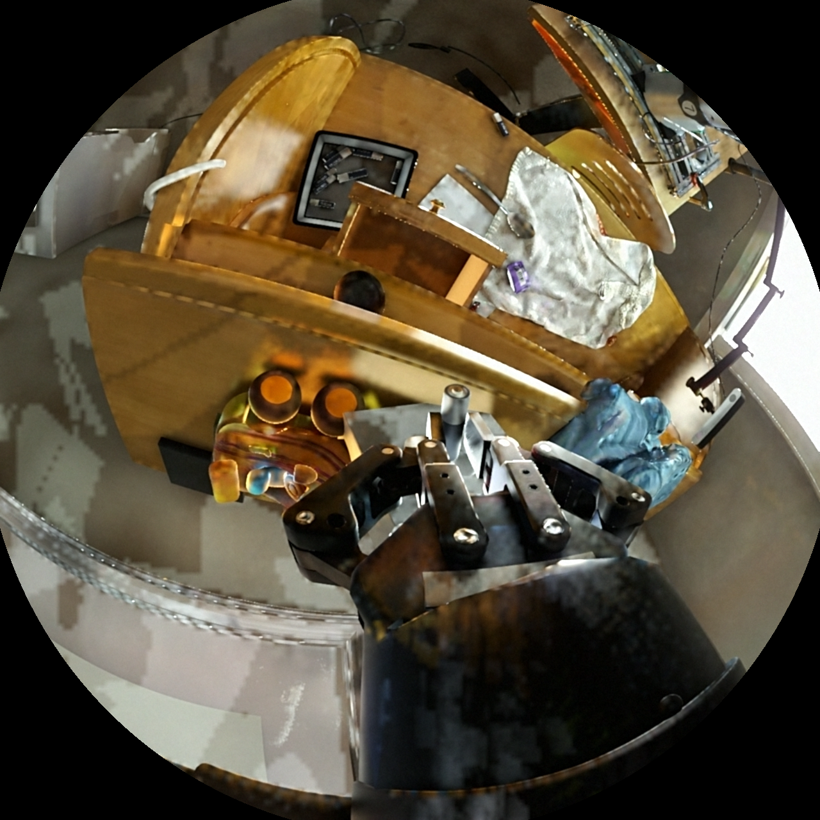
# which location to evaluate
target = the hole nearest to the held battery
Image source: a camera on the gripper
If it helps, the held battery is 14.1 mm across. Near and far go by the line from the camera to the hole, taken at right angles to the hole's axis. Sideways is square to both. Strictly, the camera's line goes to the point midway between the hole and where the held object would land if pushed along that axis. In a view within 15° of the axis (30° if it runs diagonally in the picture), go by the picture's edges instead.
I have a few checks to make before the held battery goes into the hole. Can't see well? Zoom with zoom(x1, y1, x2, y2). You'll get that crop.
zoom(380, 370, 510, 500)
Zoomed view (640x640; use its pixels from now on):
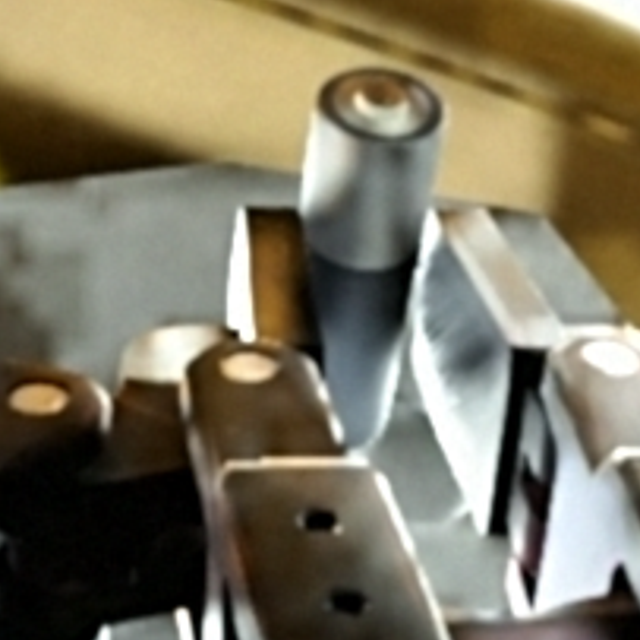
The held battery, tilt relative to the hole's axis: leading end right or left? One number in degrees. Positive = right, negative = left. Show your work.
Leading end at (330, 413)
50 mm back along its center line: (382, 99)
If it were straight, that would be at (509, 124)
The difference has a component of 117.7 px left
At about 9.43 px/mm, that's 117.7 / 9.43 = 12.5 mm
Its rear end leans asin(12.5 / 50) = 14° that way, so its leading end points right
Answer: 14
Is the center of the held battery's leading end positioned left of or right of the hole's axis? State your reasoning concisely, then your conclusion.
Leading end at (330, 413), hole at (409, 461)
Gap along the axis ≈ 4.0 mm
Pushed straight in, it lands at (318, 432)
Its miss has a component of 91.4 px left
Scale that way ≈ 7.6 px/mm
Offset = 91.4 / 7.6 = 12.0 mm
Answer: left
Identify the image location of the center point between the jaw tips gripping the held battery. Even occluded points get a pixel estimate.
(350, 289)
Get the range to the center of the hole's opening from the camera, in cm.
19.3 cm
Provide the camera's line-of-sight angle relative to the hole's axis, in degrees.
46
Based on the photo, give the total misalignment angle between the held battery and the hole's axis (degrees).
16
